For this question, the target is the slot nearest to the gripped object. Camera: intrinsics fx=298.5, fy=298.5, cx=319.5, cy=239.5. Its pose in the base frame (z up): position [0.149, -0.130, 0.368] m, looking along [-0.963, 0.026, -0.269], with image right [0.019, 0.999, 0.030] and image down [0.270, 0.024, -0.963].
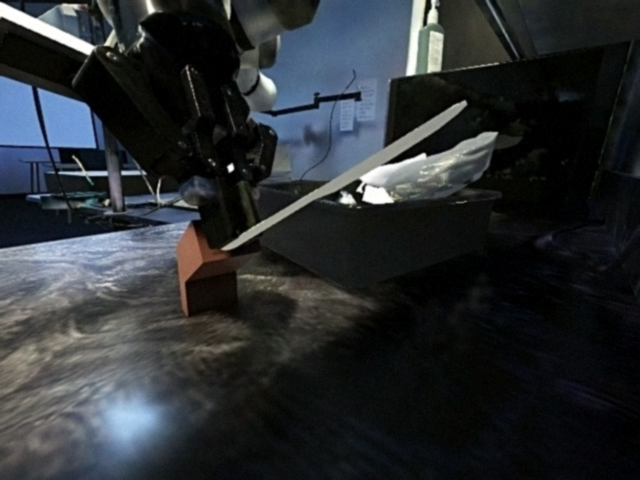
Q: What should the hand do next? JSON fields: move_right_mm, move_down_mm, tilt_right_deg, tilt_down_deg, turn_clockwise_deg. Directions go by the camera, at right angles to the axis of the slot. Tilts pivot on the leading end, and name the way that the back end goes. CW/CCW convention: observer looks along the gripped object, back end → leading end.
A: {"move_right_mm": 0.5, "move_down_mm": 0.0, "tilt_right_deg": -21, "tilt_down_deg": 11, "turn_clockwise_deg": 0}
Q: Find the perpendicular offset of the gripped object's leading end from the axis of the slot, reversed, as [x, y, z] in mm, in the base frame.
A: [-0.2, 0.4, -0.2]
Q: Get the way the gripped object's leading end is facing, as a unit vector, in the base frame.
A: [-0.34, -0.78, -0.53]
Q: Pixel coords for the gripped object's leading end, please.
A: (224, 249)
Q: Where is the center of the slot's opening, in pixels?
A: (222, 252)
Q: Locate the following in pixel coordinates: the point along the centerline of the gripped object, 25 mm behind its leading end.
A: (252, 232)
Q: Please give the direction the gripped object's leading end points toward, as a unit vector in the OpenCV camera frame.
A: [-0.80, 0.40, 0.45]
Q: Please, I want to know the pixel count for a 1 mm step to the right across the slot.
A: 1.6
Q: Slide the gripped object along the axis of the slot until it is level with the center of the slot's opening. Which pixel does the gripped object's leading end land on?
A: (221, 251)
